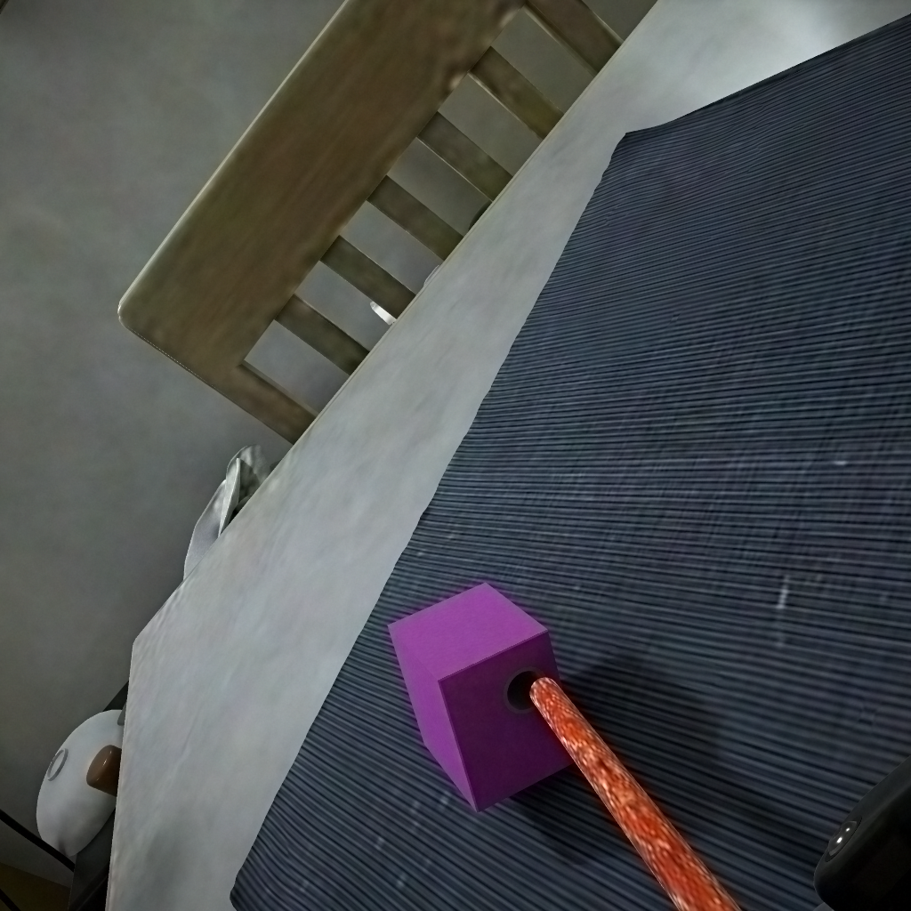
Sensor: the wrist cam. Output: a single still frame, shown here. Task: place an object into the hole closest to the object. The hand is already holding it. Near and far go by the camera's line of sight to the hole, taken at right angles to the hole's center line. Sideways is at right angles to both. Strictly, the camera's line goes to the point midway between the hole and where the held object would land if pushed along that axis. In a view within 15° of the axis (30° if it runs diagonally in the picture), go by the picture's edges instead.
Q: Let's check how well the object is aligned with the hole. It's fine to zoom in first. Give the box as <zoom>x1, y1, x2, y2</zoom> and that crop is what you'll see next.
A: <zoom>480, 610, 620, 750</zoom>
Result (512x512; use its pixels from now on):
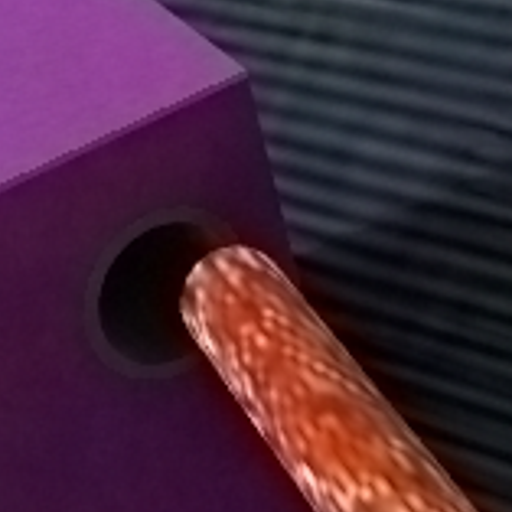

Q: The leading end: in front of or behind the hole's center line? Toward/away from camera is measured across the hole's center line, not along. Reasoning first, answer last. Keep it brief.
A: Leading end at (232, 297), hole at (166, 293)
Gap along the axis ≈ 10.7 mm
Pushed straight in, it lands at (170, 242)
Its miss has a component of 30.5 px toward the viewer
Scale that way ≈ 9.98 px/mm
Offset = 30.5 / 9.98 = 3.1 mm
Answer: In front

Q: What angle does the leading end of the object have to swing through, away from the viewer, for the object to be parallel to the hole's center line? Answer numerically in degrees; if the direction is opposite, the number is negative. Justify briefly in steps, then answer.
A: If it were straight, the object would be seen about 38° from end-on
It's seen about 24° from end-on
Its back end leans 38 - 24 = 14° toward the viewer, so its leading end points away from the viewer
Answer: -14

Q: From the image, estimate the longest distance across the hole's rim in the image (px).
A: 153 px

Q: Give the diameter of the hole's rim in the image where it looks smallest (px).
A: 123 px

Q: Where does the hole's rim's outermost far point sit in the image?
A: (212, 334)

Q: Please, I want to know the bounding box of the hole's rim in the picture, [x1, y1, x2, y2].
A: [98, 222, 233, 364]

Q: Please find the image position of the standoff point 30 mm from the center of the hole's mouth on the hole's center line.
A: (351, 463)

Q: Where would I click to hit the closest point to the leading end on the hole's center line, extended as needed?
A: (228, 350)

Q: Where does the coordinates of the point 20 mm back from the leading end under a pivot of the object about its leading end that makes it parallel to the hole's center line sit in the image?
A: (360, 411)

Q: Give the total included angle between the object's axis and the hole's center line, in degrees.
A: 16 degrees
